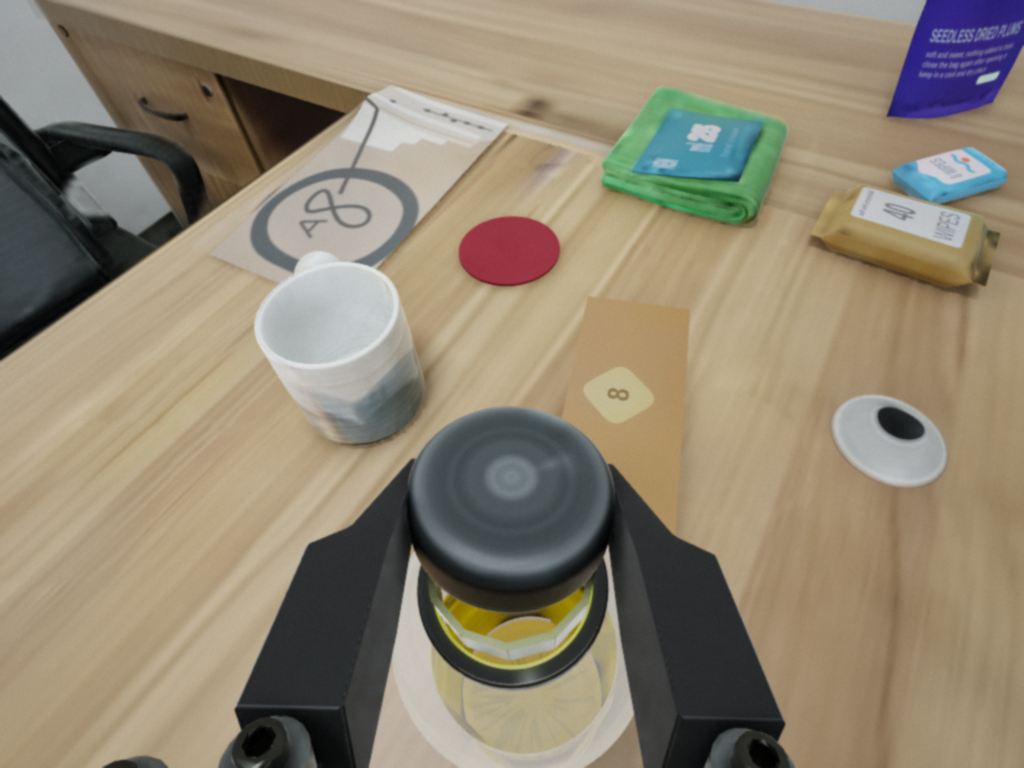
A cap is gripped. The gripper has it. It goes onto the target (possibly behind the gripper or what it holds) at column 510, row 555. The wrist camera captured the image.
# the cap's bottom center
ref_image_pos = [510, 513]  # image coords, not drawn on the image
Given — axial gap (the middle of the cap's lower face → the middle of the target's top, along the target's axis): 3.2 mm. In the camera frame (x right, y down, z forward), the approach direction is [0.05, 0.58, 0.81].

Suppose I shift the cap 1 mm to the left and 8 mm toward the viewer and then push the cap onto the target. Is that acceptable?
Not yet. Tilt the cap's top 5.1 deg to the left and 7.2 deg toward the viewer, pivoting on its bottom. Then make that move, and guide it straight on.
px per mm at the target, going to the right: 4.9
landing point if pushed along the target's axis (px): [510, 520]
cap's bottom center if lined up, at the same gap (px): [510, 550]
